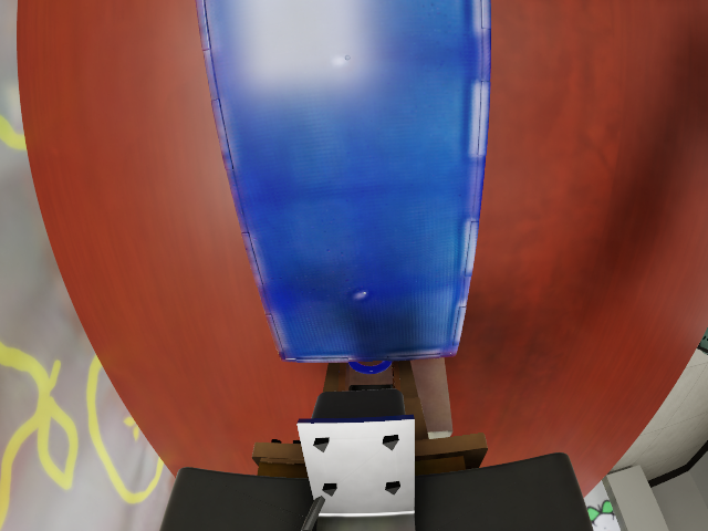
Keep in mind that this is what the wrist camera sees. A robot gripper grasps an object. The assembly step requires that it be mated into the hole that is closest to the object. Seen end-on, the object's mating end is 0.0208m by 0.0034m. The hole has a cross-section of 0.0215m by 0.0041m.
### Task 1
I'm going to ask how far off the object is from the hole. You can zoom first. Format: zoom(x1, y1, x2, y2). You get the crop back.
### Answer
zoom(310, 280, 470, 440)
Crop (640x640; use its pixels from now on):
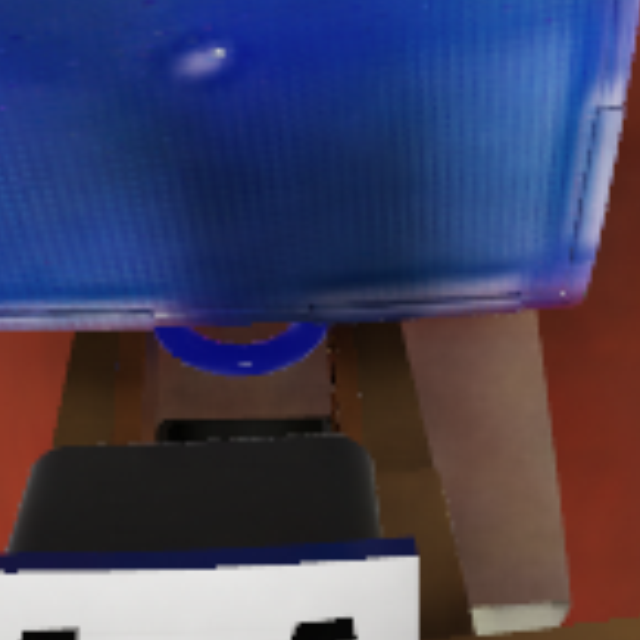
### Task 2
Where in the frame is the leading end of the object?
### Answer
(243, 369)
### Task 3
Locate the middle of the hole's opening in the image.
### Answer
(249, 434)
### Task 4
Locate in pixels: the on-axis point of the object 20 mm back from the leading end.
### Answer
(237, 263)
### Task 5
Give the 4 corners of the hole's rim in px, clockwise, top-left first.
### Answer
(168, 421), (330, 418), (332, 446), (167, 449)
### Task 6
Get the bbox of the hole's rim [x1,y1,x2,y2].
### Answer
[167, 418, 332, 449]
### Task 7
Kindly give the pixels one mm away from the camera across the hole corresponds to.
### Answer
6.8
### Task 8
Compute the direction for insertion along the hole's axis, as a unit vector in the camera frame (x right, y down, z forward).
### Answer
[0.08, 0.70, 0.71]
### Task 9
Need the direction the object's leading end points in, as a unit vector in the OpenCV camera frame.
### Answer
[0.07, 0.81, 0.58]
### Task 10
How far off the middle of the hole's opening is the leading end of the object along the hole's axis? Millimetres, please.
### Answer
16.0 mm
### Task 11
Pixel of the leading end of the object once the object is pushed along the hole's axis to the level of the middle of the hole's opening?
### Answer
(248, 423)
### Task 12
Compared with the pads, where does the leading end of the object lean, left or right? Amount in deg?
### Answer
2 degrees left
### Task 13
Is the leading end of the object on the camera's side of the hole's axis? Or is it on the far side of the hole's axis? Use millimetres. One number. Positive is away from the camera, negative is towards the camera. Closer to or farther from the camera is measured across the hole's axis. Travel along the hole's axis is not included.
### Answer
1.7
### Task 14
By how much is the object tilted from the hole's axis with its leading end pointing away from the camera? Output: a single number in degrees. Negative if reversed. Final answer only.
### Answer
-10
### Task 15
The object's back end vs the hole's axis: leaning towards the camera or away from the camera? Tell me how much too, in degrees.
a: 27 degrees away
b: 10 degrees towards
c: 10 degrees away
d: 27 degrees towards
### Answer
c
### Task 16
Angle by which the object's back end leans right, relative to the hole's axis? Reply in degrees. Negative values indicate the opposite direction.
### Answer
1
